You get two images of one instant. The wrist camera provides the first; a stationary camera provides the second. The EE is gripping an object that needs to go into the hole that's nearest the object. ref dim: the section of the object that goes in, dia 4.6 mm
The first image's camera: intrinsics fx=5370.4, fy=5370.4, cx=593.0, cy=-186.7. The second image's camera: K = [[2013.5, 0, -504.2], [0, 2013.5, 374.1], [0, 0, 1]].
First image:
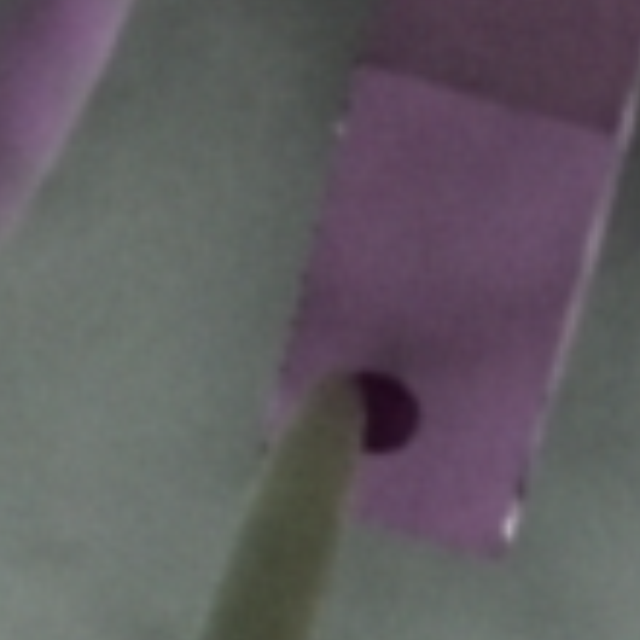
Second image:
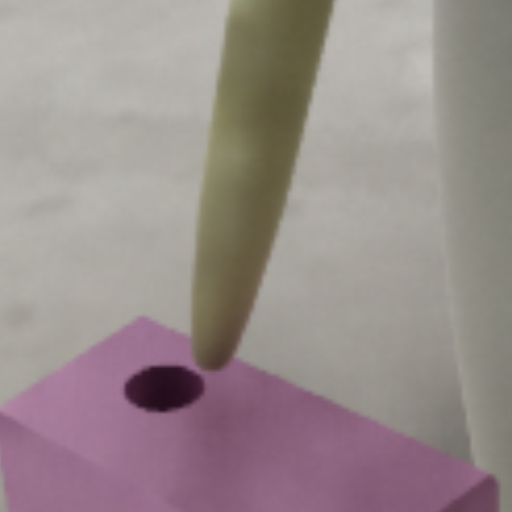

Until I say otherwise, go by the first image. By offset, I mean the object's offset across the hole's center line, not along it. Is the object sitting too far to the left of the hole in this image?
Yes
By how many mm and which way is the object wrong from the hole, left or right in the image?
2 mm left
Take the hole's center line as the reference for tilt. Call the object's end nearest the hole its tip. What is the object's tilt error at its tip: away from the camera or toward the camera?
The tip is off by 17° away from the camera.
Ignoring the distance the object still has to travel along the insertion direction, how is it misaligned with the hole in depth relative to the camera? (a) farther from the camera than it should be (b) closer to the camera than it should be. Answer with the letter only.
b
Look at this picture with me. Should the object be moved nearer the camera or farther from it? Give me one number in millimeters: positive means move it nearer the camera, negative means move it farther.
-2 mm
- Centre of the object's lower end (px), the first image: (338, 386)
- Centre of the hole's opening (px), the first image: (373, 412)
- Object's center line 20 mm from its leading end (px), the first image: (302, 497)
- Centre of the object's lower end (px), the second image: (210, 363)
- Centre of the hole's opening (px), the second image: (164, 388)
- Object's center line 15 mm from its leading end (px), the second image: (240, 208)
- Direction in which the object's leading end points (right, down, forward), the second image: [0.14, 0.64, 0.75]
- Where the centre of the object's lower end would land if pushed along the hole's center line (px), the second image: (211, 385)
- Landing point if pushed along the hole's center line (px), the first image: (345, 368)
